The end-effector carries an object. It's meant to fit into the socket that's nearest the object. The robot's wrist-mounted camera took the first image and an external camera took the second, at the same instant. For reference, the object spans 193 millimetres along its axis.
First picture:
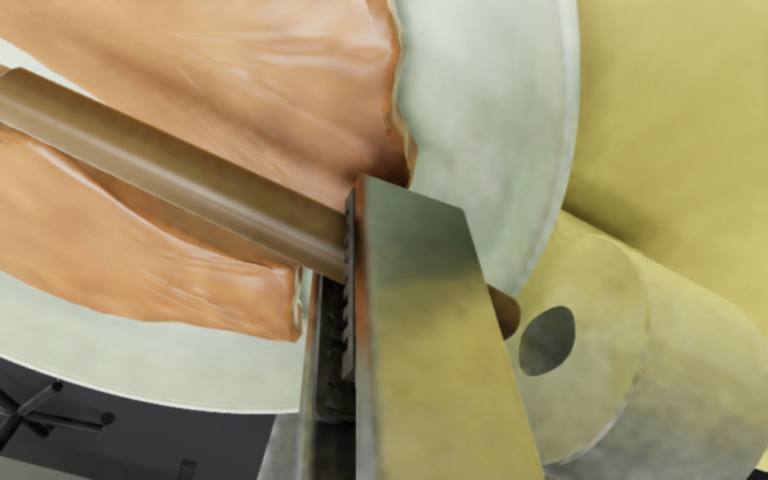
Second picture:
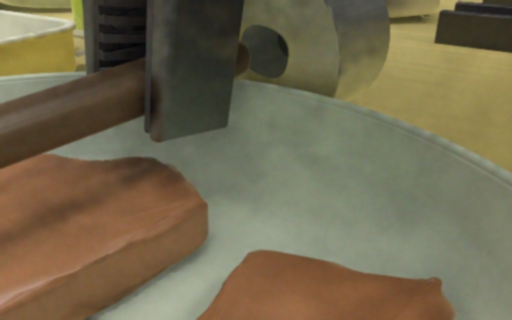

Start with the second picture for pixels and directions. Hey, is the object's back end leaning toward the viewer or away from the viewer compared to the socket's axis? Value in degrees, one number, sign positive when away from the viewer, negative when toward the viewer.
0
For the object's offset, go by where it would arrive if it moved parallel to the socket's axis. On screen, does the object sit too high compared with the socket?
Yes
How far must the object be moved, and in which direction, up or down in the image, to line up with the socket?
1.7 mm down
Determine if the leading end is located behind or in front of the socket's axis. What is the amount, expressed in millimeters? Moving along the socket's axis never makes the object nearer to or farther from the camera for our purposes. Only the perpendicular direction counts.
behind, 0.5 mm
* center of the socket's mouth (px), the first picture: [545, 340]
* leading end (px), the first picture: [508, 325]
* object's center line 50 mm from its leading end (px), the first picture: [294, 228]
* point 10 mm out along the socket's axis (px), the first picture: [508, 324]
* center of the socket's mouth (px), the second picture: [263, 51]
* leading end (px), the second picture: [238, 53]
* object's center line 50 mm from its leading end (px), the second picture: [87, 103]
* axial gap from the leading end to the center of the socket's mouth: 10.9 mm
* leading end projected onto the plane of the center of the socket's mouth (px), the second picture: [260, 46]
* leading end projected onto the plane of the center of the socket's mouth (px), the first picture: [549, 343]
